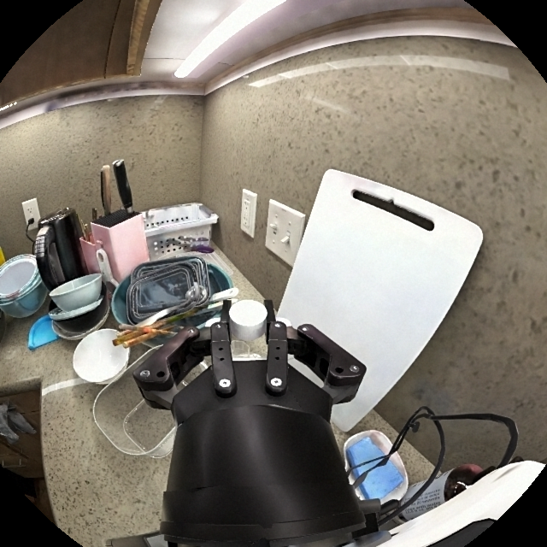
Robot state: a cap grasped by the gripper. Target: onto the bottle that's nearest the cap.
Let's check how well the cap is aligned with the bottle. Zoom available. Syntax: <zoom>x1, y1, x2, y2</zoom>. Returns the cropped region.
<zoom>190, 300, 290, 400</zoom>
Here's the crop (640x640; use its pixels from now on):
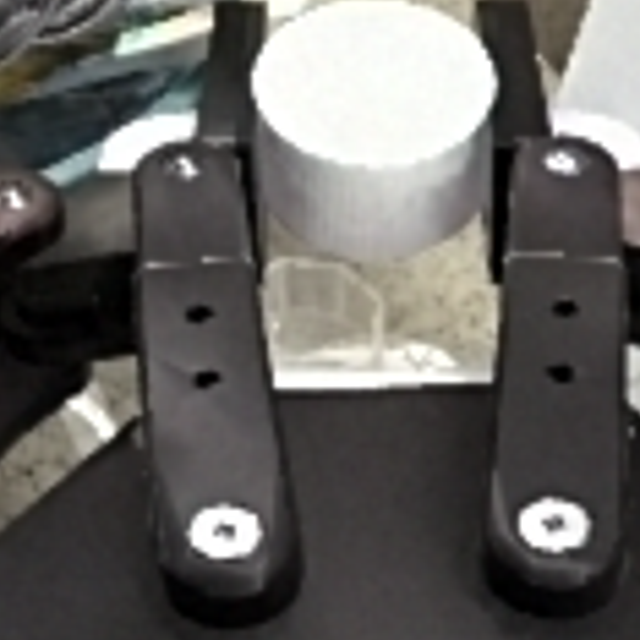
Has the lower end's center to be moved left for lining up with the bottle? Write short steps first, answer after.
Lower end at [373, 170], bottle at [304, 318]
Gap along the axis ≈ 34.6 mm
Pushed straight on, it lands at [367, 332]
Its miss has a component of 63.2 px right
Scale that way ≈ 6.84 px/mm
Offset = 63.2 / 6.84 = 9.2 mm
So: yes
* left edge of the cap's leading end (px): [256, 168]
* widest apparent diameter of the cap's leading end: 233 px
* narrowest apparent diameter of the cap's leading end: 170 px
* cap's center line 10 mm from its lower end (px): [373, 116]
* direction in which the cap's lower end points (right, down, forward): [-0.07, 0.83, 0.56]
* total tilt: 2°
